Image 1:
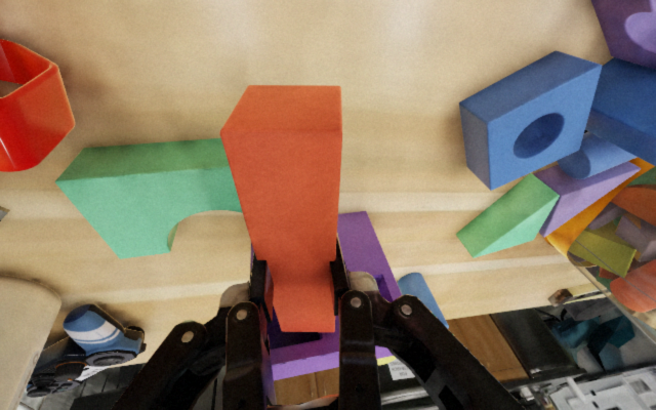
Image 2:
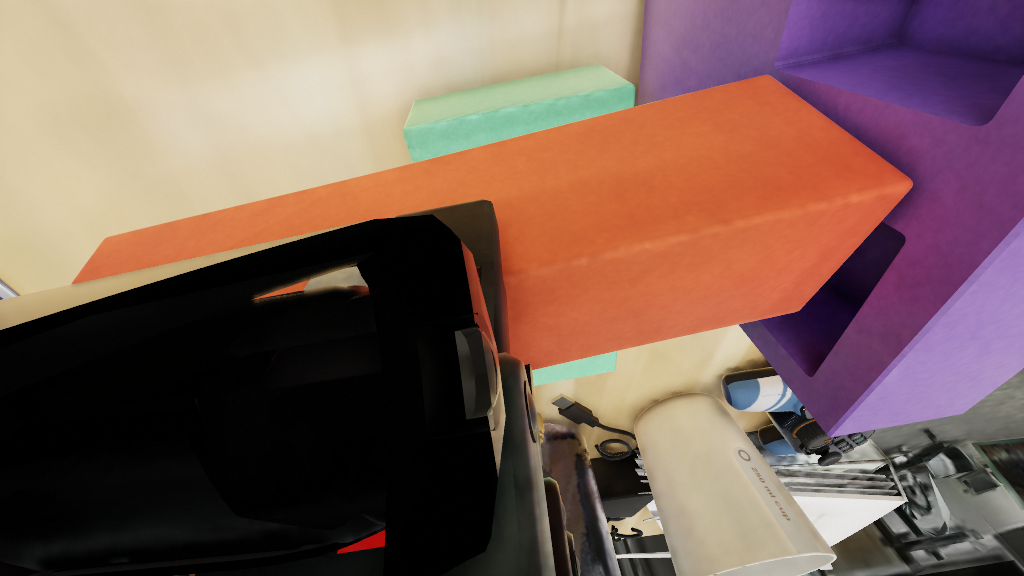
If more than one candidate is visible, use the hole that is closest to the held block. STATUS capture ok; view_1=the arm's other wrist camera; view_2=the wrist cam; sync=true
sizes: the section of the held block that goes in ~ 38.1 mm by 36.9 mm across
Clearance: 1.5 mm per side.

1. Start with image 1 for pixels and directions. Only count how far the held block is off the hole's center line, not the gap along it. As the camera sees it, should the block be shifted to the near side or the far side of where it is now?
the near side

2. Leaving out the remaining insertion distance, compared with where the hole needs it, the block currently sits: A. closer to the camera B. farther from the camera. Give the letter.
B

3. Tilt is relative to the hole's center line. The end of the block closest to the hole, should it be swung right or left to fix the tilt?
It should be swung left.

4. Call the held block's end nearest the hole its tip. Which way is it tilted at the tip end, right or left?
right

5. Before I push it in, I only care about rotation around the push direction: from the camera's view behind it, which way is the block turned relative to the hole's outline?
Clockwise

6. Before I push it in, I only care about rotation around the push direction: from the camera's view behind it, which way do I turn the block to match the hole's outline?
Counterclockwise

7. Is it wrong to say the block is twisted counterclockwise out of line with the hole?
Yes

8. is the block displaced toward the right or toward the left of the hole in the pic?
toward the right

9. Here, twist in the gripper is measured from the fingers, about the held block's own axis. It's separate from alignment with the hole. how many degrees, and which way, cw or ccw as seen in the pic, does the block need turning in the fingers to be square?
8.2° ccw

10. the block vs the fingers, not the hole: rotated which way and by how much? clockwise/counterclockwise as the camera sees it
clockwise, 8.2°

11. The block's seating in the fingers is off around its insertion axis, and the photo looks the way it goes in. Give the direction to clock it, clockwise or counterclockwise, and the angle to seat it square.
counterclockwise, 8.2°
